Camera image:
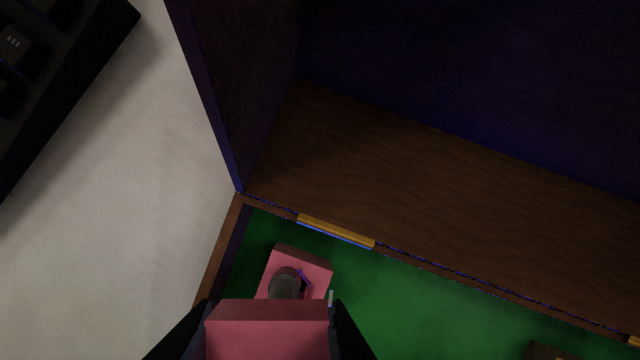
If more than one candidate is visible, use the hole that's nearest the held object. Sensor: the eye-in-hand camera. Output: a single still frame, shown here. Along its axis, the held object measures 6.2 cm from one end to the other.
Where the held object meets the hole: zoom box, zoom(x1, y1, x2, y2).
zoom(210, 230, 330, 350)
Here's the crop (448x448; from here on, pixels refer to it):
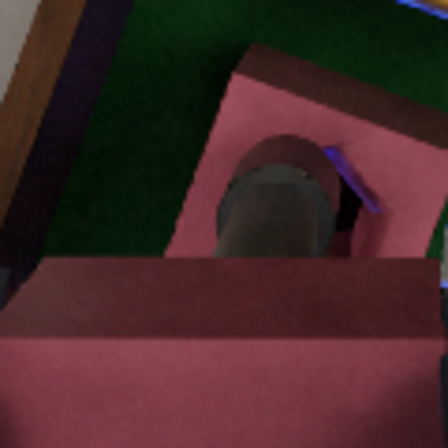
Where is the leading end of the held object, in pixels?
(286, 188)
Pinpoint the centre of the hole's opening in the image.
(305, 229)
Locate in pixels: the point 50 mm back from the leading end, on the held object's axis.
(233, 360)
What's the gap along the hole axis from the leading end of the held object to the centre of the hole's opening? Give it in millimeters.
Unclear when looking along the axis: roughly 0 to 12 mm. A look from the side would help.
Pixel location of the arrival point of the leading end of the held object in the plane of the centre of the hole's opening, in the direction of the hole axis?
(287, 184)
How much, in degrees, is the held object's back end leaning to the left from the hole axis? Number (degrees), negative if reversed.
1
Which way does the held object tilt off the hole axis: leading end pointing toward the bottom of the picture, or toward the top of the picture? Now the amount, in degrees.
Up, 1°
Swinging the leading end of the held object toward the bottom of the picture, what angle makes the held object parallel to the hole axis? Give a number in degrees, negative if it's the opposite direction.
1
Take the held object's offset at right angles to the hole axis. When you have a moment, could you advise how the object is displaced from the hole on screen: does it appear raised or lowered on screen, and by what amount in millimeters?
Raised, 4.8 mm
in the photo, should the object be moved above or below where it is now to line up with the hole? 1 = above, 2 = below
2
